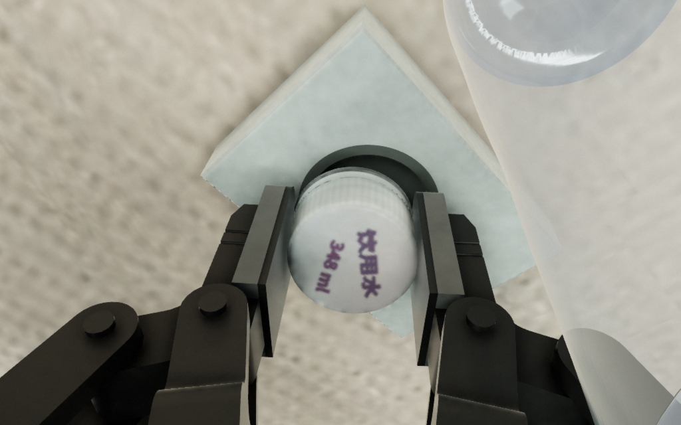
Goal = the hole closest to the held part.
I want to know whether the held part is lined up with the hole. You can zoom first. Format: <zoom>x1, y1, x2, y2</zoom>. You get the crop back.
<zoom>240, 90, 490, 340</zoom>
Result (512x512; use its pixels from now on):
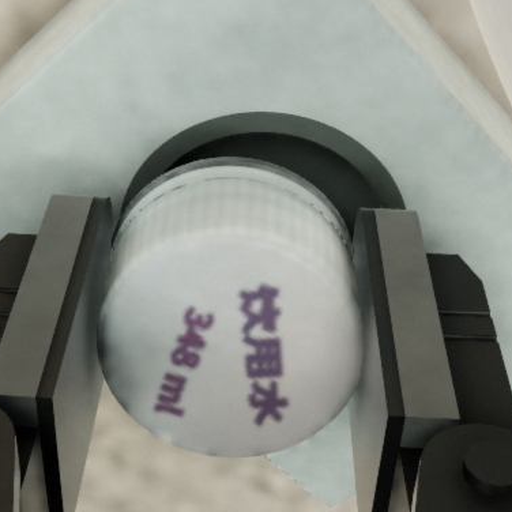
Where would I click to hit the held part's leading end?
[231, 271]
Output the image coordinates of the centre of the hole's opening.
[262, 239]
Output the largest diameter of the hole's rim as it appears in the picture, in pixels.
246 px
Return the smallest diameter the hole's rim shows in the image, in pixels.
200 px
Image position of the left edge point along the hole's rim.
[140, 230]
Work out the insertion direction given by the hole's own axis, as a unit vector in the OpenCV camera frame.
[0.08, -0.59, 0.81]
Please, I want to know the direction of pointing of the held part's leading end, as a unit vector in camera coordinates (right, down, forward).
[0.06, -0.45, 0.89]
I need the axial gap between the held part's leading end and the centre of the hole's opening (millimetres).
9.6 mm
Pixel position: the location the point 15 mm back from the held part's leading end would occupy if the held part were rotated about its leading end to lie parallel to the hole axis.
[223, 349]
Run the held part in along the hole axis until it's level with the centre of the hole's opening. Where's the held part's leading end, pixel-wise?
[235, 228]
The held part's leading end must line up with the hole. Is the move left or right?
Right
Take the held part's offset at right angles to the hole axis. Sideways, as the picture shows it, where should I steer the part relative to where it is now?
Further right
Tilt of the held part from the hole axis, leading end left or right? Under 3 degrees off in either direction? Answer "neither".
neither
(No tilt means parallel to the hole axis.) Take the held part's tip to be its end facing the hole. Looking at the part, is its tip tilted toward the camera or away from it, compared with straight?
away
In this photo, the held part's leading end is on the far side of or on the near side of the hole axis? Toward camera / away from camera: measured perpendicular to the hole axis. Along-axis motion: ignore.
Near side
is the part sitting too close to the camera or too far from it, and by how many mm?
too close to the camera, 1.6 mm
